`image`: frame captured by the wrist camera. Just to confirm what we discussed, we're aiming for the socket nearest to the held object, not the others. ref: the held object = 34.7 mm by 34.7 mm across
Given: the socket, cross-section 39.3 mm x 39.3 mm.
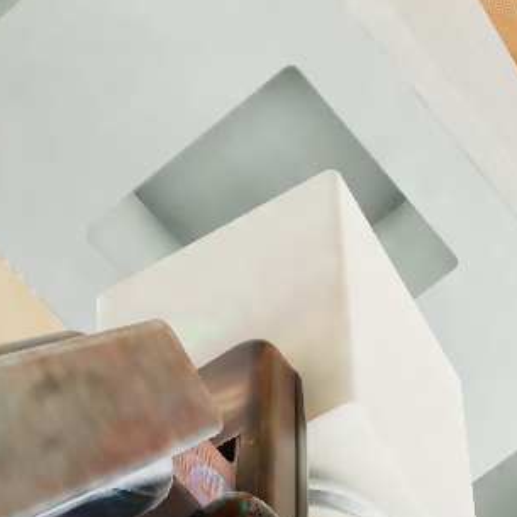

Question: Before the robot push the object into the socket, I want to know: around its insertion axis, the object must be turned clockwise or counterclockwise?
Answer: Counterclockwise
